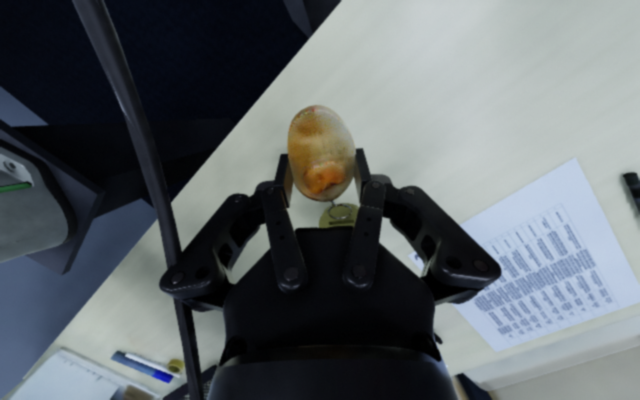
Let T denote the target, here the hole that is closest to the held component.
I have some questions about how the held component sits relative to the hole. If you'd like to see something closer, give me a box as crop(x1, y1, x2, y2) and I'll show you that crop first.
crop(300, 140, 400, 240)
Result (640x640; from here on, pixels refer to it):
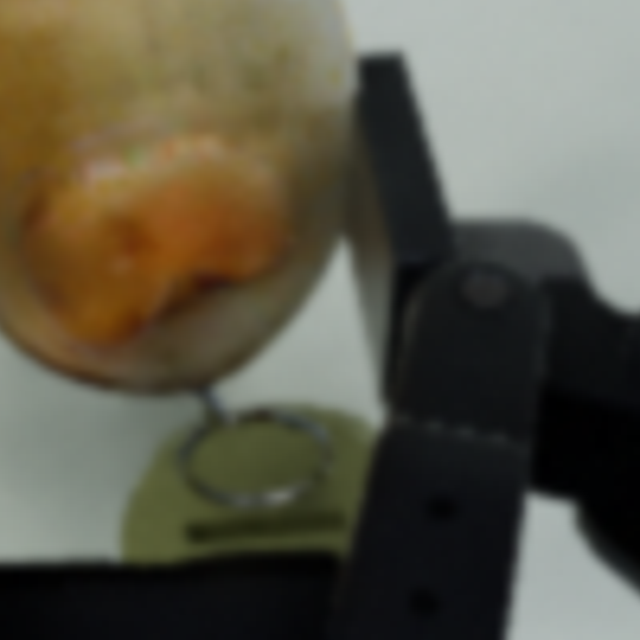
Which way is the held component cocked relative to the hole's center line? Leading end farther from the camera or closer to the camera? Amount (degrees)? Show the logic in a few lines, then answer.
If it were straight, the held component would be seen about 33° from end-on
It's seen about 33° from end-on
Its tail end leans 33 - 33 = 0°
Final answer: 0°
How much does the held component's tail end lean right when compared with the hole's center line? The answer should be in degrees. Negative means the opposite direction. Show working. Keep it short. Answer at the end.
Leading end at (261, 503)
50 mm back along its center line: (235, 309)
If it were straight, that would be at (230, 312)
The difference has a component of 6.0 px right
At about 7.13 px/mm, that's 6.0 / 7.13 = 0.8 mm
Its tail end leans asin(0.8 / 50) = 1° that way, so its leading end points left
Final answer: 1
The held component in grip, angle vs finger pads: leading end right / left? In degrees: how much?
right, 5°
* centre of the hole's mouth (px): (264, 527)
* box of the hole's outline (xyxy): [182, 509, 348, 545]
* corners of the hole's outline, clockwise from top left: (182, 524), (345, 509), (348, 530), (183, 545)
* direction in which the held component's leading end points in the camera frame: [0.15, 0.62, 0.77]
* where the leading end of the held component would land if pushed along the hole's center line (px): (262, 515)
